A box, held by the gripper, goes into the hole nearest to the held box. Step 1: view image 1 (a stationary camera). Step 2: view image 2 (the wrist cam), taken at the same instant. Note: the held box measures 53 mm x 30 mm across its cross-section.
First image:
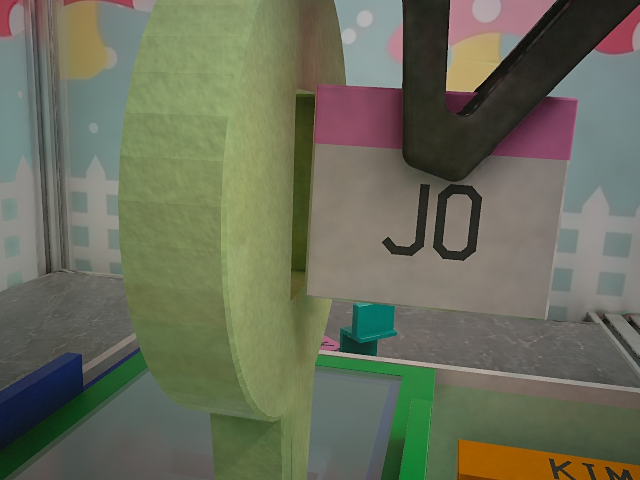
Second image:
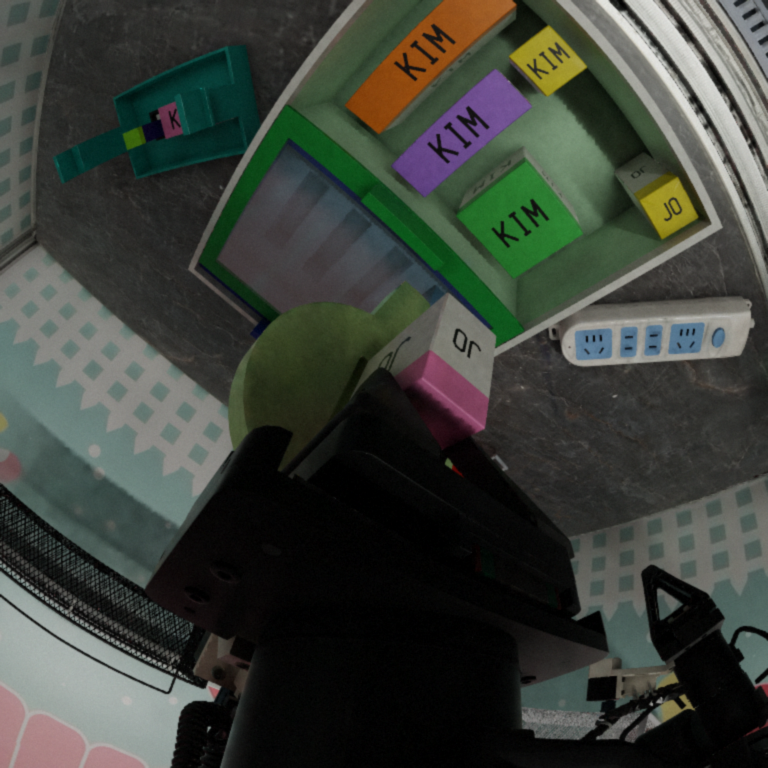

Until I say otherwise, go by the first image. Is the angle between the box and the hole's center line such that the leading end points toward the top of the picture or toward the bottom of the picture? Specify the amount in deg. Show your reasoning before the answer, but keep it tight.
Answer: Leading end at [318, 188]
50 mm back along its center line: [508, 202]
If it were straight, that would be at [510, 200]
The difference has a component of 3.0 px toward the bottom of the picture
At about 3.91 px/mm, that's 3.0 / 3.91 = 0.8 mm
Its back end leans asin(0.8 / 50) = 1° that way, so its leading end points toward the top of the picture
=> 1° up

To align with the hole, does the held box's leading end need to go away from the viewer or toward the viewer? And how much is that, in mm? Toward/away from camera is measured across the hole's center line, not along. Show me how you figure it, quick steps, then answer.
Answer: The first image: leading end at [318, 188], hole at [307, 192]
The second image: leading end at [375, 415], hole at [367, 412]
Let g be the gap along the axis, d the offset away from the first image's camera, and s the offset downward in the first image
s ≈ -1.2 mm
In the first image it looks 2.8 mm out along the axis: 0.97 g + 0.24 d = 2.8
In the second image it looks 3.5 mm across the axis (down is positive): -0.92 d - 0.39 s = 3.5
Solving: g = 3.7 mm, d = -3.3 mm
=> 3.3 mm away

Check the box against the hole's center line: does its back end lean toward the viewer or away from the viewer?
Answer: Away

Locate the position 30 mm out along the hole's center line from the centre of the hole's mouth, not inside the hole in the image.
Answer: [416, 198]

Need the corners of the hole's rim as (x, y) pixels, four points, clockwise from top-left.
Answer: [295, 88], [323, 94], [317, 272], [290, 301]

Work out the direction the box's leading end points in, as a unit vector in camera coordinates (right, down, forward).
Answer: [-0.99, -0.09, 0.13]

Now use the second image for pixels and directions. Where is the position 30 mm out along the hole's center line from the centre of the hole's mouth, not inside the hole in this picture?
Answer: [409, 388]

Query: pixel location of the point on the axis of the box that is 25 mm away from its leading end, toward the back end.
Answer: [408, 393]

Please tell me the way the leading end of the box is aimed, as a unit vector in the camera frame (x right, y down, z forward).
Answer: [-0.58, 0.44, 0.69]

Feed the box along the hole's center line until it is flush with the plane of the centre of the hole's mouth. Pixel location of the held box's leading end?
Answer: [370, 418]

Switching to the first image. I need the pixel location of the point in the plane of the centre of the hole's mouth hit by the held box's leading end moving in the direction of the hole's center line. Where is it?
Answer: [305, 187]

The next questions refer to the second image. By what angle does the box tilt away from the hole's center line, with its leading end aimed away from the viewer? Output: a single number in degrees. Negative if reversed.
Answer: 1
